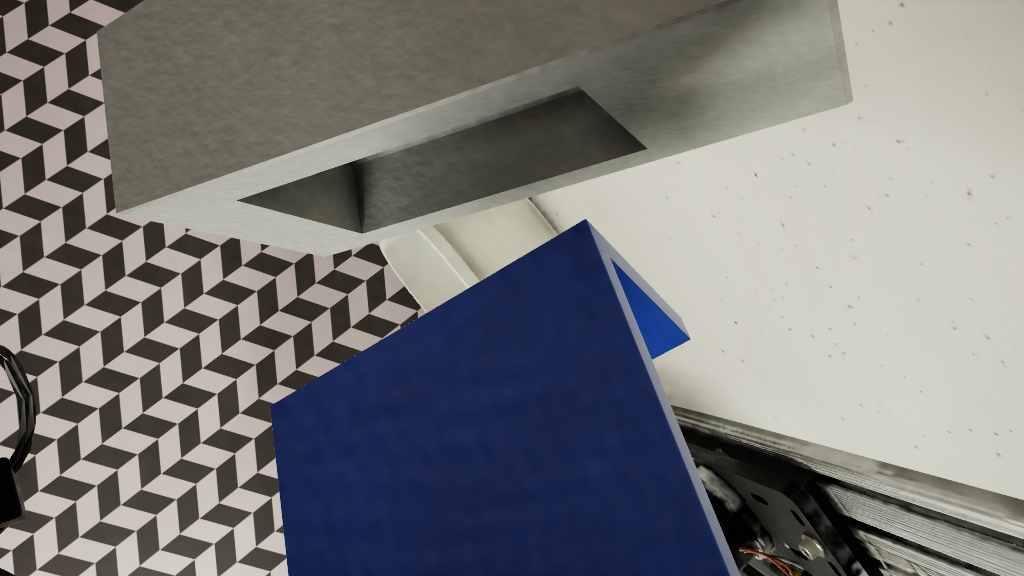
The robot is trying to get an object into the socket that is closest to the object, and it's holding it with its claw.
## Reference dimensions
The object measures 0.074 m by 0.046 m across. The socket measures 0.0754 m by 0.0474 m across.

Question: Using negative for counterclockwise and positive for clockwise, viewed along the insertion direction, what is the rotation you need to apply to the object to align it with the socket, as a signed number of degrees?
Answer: +2.2°

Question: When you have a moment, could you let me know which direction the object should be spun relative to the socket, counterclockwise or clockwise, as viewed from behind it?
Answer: Clockwise

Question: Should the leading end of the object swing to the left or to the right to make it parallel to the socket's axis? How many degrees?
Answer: 4.9° right

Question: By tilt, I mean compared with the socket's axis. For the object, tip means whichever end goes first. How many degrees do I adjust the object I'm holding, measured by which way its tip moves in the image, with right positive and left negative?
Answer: 4.9°

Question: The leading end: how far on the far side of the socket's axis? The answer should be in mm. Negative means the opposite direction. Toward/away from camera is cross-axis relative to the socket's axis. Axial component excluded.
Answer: 0

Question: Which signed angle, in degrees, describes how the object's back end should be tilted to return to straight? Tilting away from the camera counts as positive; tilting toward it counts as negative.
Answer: +25.9°
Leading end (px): (482, 359)
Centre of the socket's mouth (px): (450, 173)
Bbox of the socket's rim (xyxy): [235, 86, 647, 233]
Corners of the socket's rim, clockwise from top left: (235, 200), (578, 86), (647, 148), (362, 233)
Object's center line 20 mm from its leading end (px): (506, 445)
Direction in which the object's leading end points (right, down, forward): [-0.25, -0.78, 0.58]

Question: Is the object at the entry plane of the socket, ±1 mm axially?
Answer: No
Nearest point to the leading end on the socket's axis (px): (482, 359)
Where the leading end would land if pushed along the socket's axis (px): (450, 173)
